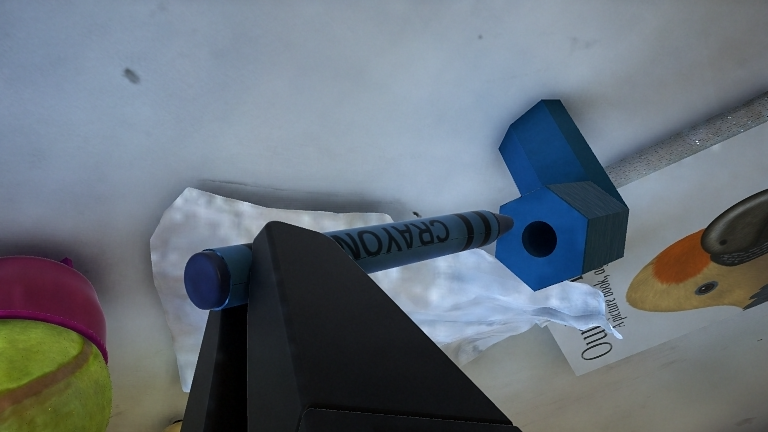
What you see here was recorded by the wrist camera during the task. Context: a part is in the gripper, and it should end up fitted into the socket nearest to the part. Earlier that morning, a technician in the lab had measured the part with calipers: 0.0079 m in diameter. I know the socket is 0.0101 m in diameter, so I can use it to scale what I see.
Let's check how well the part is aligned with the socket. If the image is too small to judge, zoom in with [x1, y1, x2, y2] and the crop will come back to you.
[390, 100, 630, 340]
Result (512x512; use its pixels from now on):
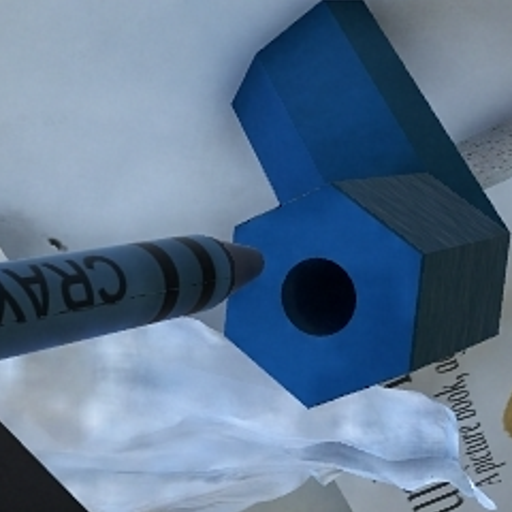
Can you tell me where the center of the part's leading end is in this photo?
(251, 262)
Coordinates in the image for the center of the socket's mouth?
(318, 297)
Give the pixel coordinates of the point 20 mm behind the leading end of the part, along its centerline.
(158, 280)
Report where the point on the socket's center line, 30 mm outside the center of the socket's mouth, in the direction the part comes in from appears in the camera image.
(209, 325)
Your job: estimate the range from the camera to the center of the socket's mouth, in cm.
18.0 cm
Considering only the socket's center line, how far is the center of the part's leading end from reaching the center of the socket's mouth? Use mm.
29.2 mm
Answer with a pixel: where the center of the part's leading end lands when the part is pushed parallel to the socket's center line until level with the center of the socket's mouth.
(353, 242)
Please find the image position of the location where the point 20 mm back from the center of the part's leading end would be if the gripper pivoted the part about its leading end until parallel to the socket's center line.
(160, 280)
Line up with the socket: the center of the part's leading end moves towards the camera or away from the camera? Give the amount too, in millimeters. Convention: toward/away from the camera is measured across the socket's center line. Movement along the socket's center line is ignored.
6.3 mm away
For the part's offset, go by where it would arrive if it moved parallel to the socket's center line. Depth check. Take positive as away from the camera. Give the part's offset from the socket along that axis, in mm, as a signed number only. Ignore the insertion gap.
-6.3
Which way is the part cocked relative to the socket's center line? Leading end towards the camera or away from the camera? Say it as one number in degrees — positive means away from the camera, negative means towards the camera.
-1
